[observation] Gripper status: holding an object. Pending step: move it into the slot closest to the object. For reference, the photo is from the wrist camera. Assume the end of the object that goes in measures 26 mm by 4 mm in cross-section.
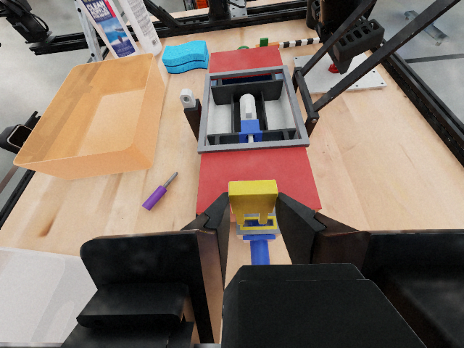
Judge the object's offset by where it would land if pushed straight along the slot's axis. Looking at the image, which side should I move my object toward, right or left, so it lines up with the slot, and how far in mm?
Right, 6.2 mm
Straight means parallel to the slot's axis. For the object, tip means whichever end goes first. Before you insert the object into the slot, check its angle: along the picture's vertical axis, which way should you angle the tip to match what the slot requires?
Up
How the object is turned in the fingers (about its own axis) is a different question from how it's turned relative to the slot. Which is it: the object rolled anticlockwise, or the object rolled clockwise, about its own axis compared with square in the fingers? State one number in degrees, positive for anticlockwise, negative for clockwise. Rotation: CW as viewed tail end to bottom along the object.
-1
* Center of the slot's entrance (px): (258, 222)
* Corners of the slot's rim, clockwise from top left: (242, 219), (273, 218), (273, 226), (243, 227)
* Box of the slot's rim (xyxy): [242, 218, 273, 227]
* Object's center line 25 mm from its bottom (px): (251, 211)
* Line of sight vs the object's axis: 21 degrees
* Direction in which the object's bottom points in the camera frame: [0.09, 0.61, 0.78]
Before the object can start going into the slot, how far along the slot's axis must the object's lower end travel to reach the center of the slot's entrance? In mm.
Can't tell exactly from nearly end-on: about 2 to 19 mm. A side view would help.
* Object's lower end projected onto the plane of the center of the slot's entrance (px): (251, 224)
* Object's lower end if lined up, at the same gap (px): (258, 222)
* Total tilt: 11 degrees
